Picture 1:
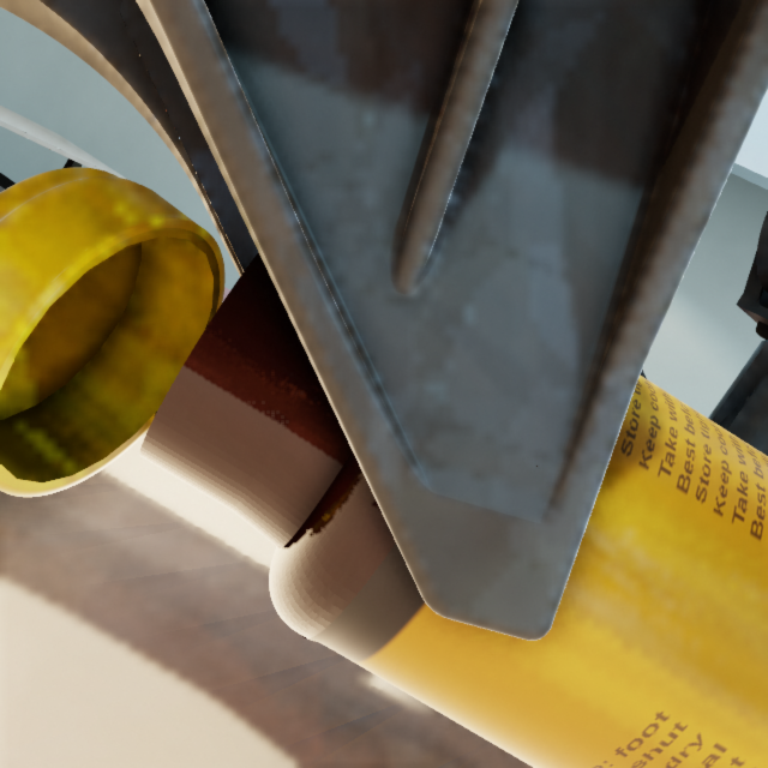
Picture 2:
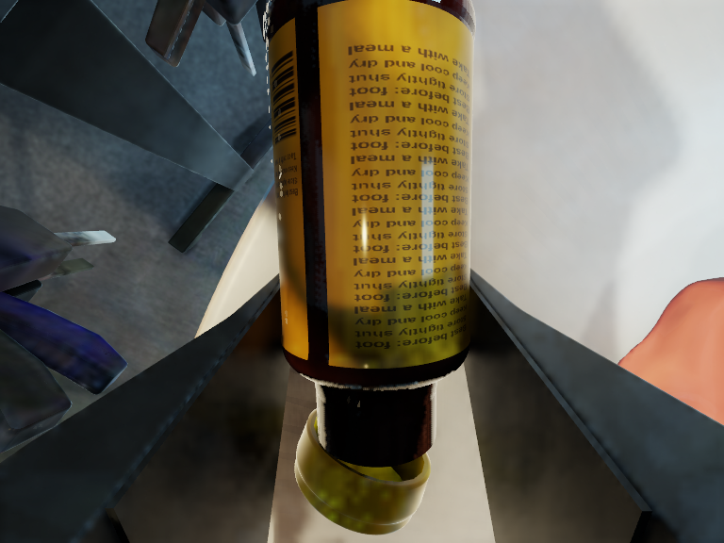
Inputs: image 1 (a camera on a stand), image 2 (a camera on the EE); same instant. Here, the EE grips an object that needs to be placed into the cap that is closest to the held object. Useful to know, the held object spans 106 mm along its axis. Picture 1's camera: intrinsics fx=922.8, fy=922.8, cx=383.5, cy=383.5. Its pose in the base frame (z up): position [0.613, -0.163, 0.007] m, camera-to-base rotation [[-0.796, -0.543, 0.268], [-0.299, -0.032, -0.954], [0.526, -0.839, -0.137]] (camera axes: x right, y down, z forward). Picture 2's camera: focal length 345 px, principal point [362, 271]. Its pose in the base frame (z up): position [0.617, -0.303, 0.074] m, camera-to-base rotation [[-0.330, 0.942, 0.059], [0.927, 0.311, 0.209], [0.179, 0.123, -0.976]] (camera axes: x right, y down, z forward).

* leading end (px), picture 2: [376, 427]
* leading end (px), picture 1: [214, 341]
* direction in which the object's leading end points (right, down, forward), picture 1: [-0.85, -0.53, -0.09]
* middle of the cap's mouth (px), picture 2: [369, 438]
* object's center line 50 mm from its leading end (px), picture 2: [373, 249]
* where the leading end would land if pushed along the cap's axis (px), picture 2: [366, 455]
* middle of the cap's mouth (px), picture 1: [114, 363]
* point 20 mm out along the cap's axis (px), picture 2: [390, 379]
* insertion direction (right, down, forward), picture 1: [-0.80, -0.54, 0.27]
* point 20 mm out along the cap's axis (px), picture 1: [236, 455]

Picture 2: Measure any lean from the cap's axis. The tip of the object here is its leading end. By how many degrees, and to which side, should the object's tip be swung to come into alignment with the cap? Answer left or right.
19 degrees, left

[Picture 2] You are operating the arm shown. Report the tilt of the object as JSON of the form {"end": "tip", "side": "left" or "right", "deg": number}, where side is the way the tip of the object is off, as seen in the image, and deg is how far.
{"end": "tip", "side": "right", "deg": 19}

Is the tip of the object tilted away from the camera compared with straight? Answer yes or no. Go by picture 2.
yes

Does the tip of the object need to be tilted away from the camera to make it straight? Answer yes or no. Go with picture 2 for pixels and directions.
no
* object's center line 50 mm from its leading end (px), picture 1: [552, 549]

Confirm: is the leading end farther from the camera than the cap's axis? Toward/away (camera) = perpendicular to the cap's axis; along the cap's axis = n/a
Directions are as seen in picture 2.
no

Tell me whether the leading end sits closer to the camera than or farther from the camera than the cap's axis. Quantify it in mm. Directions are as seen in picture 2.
closer, 9.4 mm
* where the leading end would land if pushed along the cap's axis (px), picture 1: [162, 304]
